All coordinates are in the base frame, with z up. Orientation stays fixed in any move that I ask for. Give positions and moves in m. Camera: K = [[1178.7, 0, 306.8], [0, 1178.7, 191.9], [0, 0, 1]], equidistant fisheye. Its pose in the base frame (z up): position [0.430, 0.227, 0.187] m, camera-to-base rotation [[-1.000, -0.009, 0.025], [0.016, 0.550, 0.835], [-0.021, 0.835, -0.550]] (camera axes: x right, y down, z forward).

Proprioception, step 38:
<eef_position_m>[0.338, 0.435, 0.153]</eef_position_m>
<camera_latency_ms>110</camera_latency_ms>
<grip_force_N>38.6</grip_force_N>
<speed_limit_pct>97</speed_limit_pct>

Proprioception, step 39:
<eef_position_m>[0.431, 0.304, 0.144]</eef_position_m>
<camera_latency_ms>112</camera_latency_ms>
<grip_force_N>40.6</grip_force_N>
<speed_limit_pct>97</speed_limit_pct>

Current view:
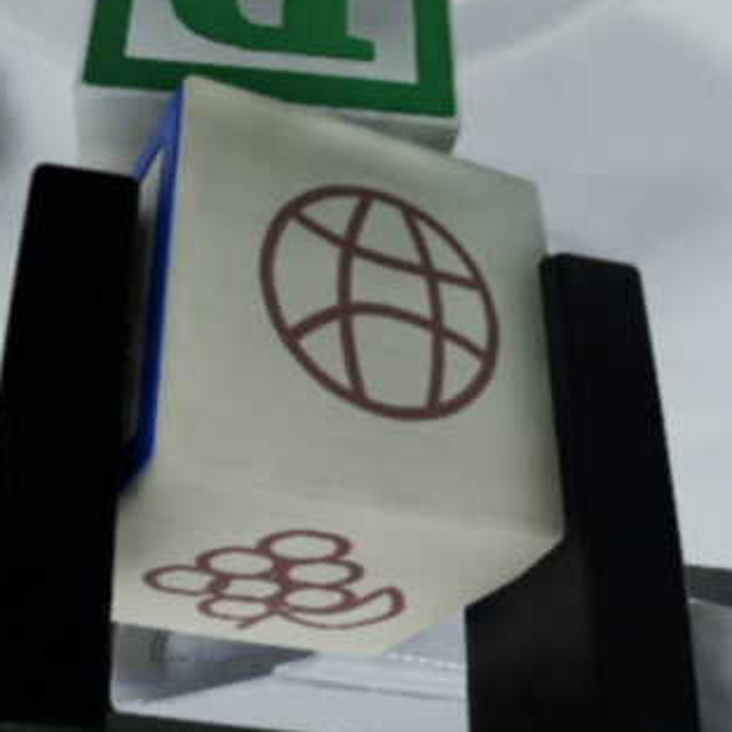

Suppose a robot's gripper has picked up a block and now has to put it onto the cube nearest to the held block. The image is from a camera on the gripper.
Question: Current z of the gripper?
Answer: 0.144

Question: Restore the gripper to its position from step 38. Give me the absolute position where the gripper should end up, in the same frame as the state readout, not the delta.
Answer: [0.338, 0.435, 0.153]

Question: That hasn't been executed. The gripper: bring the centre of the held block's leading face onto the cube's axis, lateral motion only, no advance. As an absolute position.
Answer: [0.434, 0.306, 0.144]
